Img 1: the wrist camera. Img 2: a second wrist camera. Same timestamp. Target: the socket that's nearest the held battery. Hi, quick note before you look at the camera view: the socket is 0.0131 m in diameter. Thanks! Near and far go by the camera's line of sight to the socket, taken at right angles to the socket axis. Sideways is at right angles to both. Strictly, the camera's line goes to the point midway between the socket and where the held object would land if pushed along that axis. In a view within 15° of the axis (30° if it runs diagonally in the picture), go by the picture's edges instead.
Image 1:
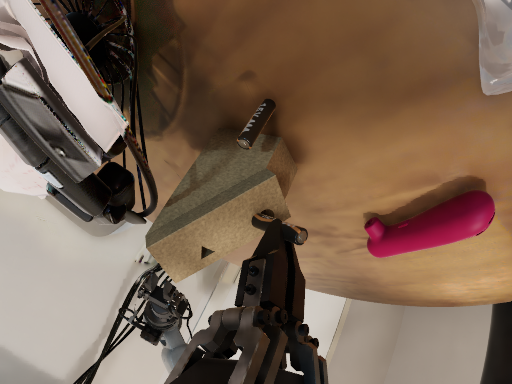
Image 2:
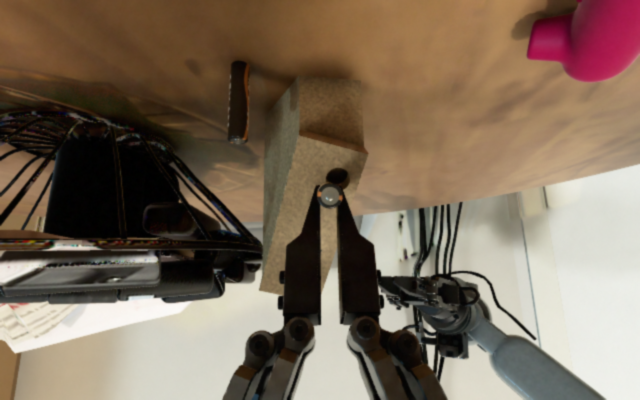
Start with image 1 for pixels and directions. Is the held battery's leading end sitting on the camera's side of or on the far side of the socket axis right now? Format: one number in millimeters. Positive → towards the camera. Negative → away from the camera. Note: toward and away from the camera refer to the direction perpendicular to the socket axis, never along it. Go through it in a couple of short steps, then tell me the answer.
Image 1: leading end at (256, 220), socket at (266, 217)
Image 2: leading end at (326, 191), socket at (337, 179)
Let g be the gap along the axis, d the offset away from image 1's camera, and s the offset to the right in image 1
s ≈ -6.0 mm
In image 1 it looks -3.0 mm out along the axis: 0.62 g + 0.79 d + 0.02 s = -3.0
In image 2 it looks -7.4 mm across the axis (right is positive): 0.96 d + 0.29 s = -7.4
Solving: g = 2.9 mm, d = -5.9 mm
Final answer: 5.9
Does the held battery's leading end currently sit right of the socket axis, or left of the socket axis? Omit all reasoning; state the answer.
left
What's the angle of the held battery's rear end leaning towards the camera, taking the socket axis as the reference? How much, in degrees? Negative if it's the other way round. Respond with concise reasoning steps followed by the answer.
Leading end at (256, 220)
30 mm back along its center line: (286, 231)
If it were straight, that would be at (276, 243)
The difference has a component of 0.9 px towards the camera
At about 1.21 px/mm, that's 0.9 / 1.21 = 0.7 mm
Its rear end leans asin(0.7 / 30) = 1° that way, so its leading end points away from the camera
Final answer: 1
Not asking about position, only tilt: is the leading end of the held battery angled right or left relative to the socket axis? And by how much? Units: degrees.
left, 18°
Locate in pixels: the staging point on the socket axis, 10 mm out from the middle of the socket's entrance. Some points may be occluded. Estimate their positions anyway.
(272, 224)
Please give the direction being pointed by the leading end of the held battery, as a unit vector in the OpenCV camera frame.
[-0.58, -0.14, 0.80]
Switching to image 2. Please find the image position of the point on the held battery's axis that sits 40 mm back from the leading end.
(329, 195)
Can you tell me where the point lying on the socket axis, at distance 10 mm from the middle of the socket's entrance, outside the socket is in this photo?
(339, 185)
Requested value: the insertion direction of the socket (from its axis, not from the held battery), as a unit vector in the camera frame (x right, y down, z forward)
[-0.03, -0.36, 0.93]
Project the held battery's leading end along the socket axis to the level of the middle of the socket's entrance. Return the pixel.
(326, 190)
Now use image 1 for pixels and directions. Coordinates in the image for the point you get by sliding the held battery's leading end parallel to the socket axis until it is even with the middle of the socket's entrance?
(255, 218)
